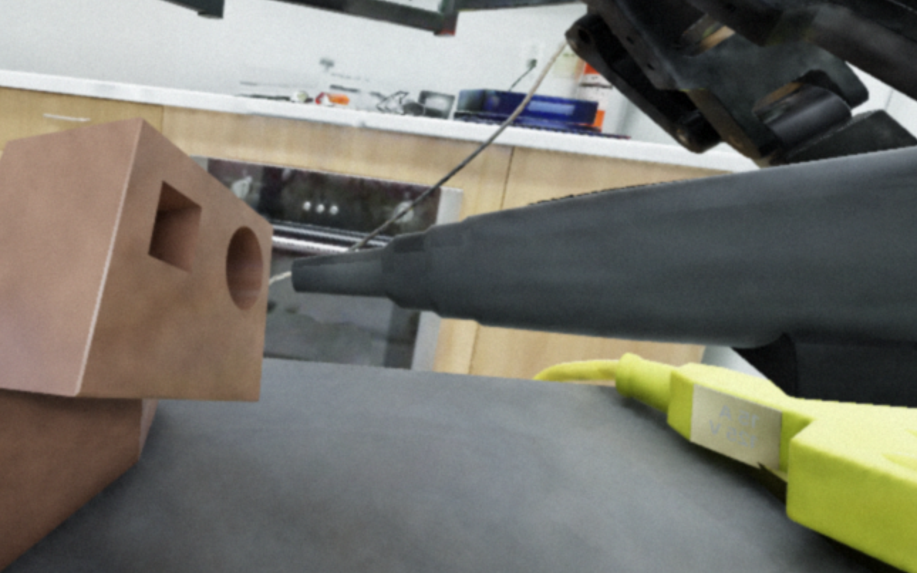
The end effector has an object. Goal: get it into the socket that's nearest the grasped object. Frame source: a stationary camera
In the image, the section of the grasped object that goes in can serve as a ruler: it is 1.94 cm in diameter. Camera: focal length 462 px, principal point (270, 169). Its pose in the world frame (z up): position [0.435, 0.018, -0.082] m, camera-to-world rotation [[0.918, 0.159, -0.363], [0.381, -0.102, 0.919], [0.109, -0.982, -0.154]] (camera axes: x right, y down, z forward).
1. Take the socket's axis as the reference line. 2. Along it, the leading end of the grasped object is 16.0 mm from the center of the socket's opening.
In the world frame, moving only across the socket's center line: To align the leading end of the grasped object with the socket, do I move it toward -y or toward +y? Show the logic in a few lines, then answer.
Move toward the bottom of the picture ≈ -2.6 mm, along [0.25, -0.29, -0.92]
Move away from the viewer ≈ -2.2 mm, along [0.08, 0.96, -0.28]
y: -2.6 × -0.29 + -2.2 × 0.96 = -1.4 mm
So: -y
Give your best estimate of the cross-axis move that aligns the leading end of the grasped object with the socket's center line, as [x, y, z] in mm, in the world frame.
[-0.8, -1.3, 3.1]
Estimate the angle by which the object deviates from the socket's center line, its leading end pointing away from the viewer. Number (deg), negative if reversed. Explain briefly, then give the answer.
If it were straight, the object would be seen about 69° from end-on
It's seen about 70° from end-on
Its rear end leans 70 - 69 = 1° away from the viewer, so its leading end points toward the viewer
So: -1
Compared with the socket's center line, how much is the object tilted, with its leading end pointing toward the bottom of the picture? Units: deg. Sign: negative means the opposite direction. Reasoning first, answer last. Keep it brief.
Leading end at (297, 275)
50 mm back along its center line: (479, 268)
If it were straight, that would be at (480, 273)
The difference has a component of 4.8 px toward the top of the picture
At about 4.01 px/mm, that's 4.8 / 4.01 = 1.2 mm
Its rear end leans asin(1.2 / 50) = 1° that way, so its leading end points toward the bottom of the picture
So: 1
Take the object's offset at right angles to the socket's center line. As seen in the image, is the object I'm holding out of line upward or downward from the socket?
downward
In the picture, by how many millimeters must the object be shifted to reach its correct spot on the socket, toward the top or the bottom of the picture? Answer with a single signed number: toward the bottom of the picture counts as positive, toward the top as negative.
-2.6 mm
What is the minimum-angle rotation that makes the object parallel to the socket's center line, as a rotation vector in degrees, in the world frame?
[0, 1, -1]
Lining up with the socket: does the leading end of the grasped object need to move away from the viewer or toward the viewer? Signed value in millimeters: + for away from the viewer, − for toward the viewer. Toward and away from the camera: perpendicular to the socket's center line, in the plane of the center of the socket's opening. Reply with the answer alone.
-2.2
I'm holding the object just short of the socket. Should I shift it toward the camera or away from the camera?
I should shift it toward the camera.
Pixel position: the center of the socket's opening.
(245, 267)
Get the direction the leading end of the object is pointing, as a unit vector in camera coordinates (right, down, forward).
[-0.92, 0.12, 0.38]
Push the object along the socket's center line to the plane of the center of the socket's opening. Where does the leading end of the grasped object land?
(249, 276)
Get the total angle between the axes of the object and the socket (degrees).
2°
